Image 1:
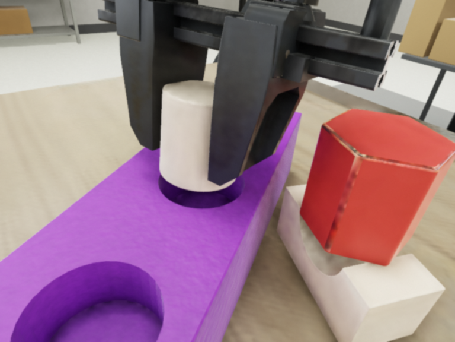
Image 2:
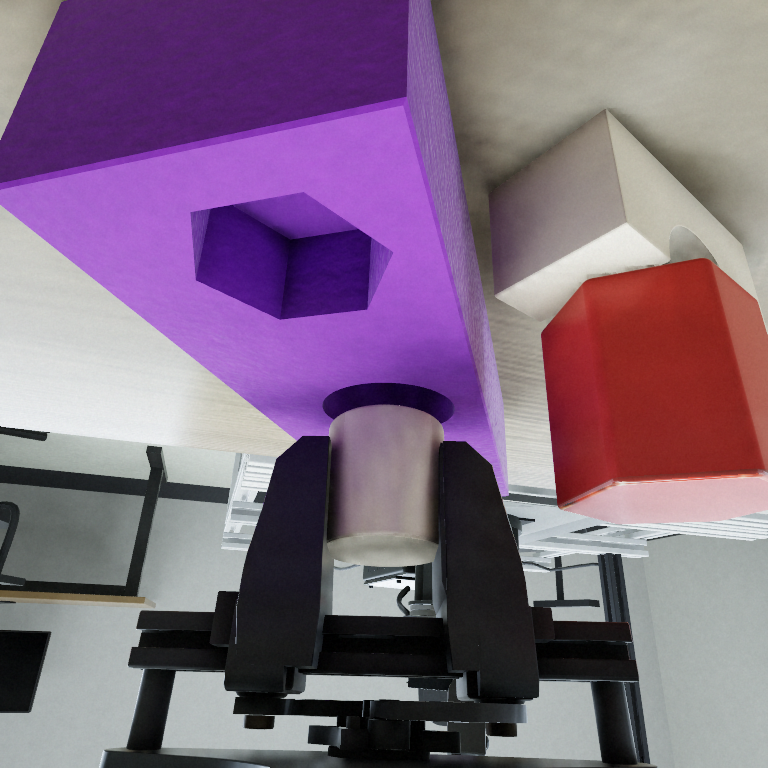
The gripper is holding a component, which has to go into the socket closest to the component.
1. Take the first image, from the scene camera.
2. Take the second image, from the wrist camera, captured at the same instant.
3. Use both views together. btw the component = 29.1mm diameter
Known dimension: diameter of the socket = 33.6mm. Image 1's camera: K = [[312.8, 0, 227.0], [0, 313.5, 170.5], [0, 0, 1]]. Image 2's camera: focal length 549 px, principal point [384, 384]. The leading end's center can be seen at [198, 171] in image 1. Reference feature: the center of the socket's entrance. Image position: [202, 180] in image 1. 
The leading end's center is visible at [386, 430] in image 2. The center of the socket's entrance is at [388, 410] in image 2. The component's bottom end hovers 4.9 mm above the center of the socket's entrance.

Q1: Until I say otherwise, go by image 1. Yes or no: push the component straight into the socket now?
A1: No. Swing the component's back end 5 degrees left and 5 degrees toward the camera, pivoting on its leading end. Then guide it straight in.
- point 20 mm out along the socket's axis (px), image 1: [203, 134]
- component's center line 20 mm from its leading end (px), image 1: [203, 121]
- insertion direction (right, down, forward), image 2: [0.03, -0.91, 0.41]
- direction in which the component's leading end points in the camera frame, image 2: [0.02, -0.86, 0.52]
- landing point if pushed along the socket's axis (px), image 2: [387, 412]
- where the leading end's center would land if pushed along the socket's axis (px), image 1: [198, 181]
